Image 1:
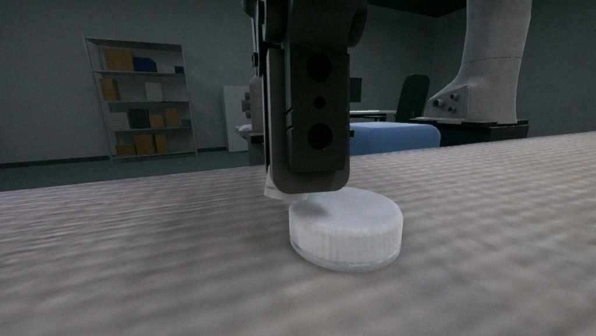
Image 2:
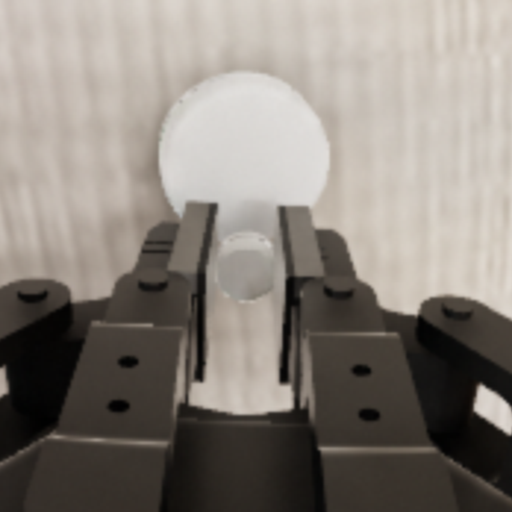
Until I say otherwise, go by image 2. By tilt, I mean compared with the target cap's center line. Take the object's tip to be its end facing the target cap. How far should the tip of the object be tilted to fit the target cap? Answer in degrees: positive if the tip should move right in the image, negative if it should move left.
-6.0°
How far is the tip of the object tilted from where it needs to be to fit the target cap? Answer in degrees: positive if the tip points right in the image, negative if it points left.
+6.0°
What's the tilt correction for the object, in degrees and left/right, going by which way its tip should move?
6.0° left
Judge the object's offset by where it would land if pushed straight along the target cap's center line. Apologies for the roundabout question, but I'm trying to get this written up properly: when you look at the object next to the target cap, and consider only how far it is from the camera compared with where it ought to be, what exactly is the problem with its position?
It's too far from the camera
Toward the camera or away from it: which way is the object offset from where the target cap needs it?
Away
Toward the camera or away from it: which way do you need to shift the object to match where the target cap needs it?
Toward
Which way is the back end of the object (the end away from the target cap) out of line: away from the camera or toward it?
Toward it
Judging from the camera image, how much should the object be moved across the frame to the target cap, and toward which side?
8 mm toward the right
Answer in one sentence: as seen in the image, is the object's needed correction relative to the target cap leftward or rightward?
Its needed correction is rightward.
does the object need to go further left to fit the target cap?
no
